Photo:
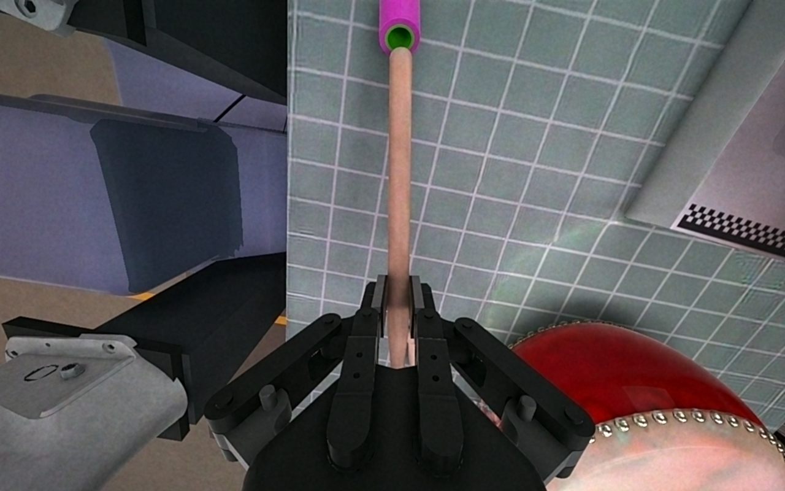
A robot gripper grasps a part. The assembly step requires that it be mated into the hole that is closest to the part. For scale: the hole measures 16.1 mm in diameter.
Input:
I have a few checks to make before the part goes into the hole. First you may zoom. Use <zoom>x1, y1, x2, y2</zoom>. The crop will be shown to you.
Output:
<zoom>360, 0, 480, 120</zoom>
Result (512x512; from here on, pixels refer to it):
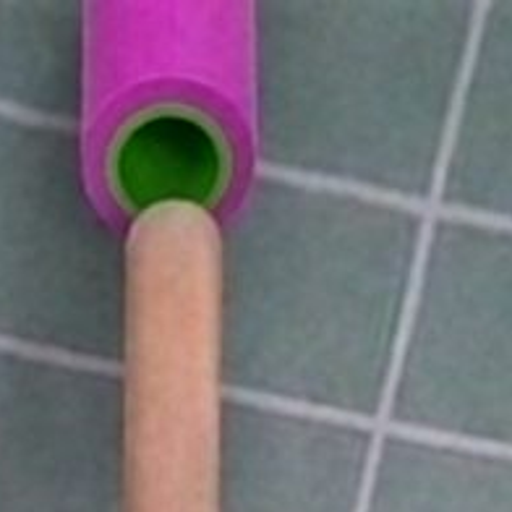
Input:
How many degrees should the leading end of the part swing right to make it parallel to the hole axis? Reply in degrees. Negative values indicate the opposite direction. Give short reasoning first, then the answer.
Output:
Leading end at (174, 224)
30 mm back along its center line: (172, 415)
If it were straight, that would be at (174, 393)
The difference has a component of 1.4 px left
At about 6.33 px/mm, that's 1.4 / 6.33 = 0.2 mm
Its back end leans asin(0.2 / 30) = 0° that way
Final answer: 0
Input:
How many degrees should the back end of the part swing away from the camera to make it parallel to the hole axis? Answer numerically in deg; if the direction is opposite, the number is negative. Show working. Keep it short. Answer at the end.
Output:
If it were straight, the part would be seen about 43° from end-on
It's seen about 53° from end-on
Its back end leans 53 - 43 = 10° away from the camera, so its leading end points towards the camera
Final answer: -10
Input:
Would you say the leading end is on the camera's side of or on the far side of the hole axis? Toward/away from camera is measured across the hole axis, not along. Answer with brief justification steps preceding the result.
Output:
Leading end at (174, 224), hole at (168, 168)
Gap along the axis ≈ 8.8 mm
Pushed straight in, it lands at (174, 176)
Its miss has a component of 8.4 px away from the camera
Scale that way ≈ 6.14 px/mm
Offset = 8.4 / 6.14 = 1.4 mm
Final answer: far side
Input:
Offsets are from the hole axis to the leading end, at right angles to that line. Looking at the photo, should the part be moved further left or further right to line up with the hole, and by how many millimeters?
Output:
Further left, 0.9 mm
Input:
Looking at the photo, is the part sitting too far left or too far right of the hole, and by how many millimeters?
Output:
Too far right, 0.9 mm
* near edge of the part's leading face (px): (174, 191)
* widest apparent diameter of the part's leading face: 83 px
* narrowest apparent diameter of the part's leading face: 64 px
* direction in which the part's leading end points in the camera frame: [0.01, -1.00, -0.03]
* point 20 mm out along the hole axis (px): (168, 279)
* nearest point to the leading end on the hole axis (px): (168, 216)
